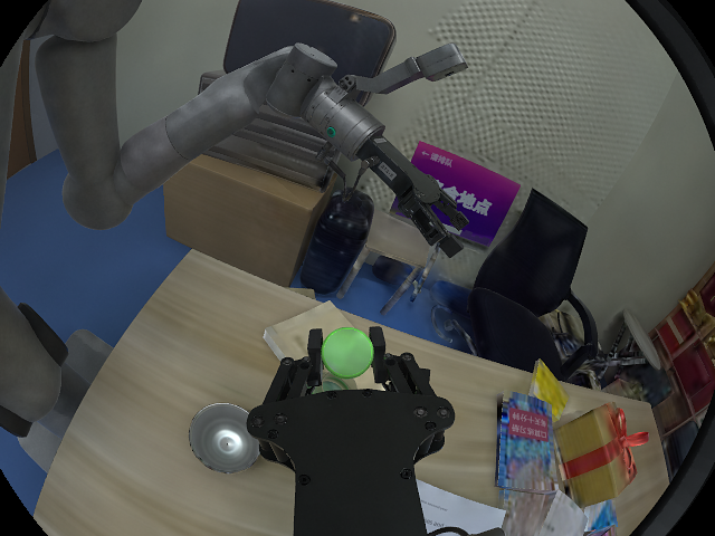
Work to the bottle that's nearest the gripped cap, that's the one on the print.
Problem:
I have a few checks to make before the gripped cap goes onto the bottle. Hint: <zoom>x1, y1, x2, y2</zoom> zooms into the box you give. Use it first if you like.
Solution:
<zoom>280, 320, 400, 440</zoom>
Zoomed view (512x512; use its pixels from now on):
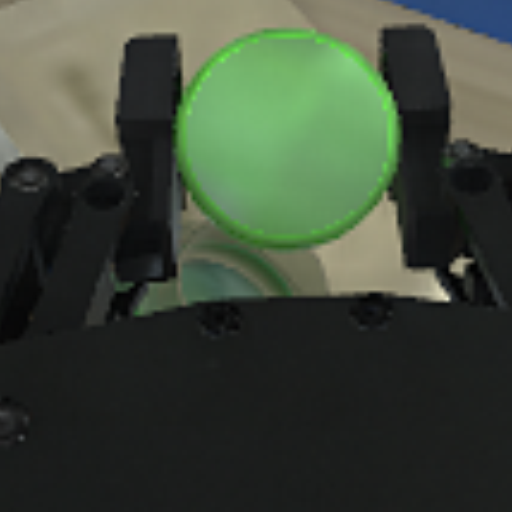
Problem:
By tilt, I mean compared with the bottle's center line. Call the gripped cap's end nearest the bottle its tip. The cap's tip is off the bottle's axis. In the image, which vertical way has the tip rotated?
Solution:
Up
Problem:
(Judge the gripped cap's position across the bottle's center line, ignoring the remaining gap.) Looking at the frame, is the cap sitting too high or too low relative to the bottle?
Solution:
Too high
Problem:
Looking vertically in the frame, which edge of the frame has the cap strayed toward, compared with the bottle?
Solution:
The top edge
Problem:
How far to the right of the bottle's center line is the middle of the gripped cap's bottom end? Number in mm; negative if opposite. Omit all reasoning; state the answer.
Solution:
-1.1
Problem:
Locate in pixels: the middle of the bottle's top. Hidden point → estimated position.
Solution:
x=251, y=285
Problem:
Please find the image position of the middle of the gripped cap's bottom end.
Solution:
x=284, y=148
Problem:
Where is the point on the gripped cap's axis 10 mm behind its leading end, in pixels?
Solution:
x=284, y=140
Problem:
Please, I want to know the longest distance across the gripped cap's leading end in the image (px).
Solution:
210
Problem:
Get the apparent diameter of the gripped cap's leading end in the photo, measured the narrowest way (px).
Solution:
204
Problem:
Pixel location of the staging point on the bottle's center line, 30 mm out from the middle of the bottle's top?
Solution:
x=322, y=202
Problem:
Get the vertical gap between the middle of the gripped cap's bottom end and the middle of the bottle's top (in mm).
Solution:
17.4
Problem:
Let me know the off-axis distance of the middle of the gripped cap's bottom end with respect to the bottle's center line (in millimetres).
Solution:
14.6
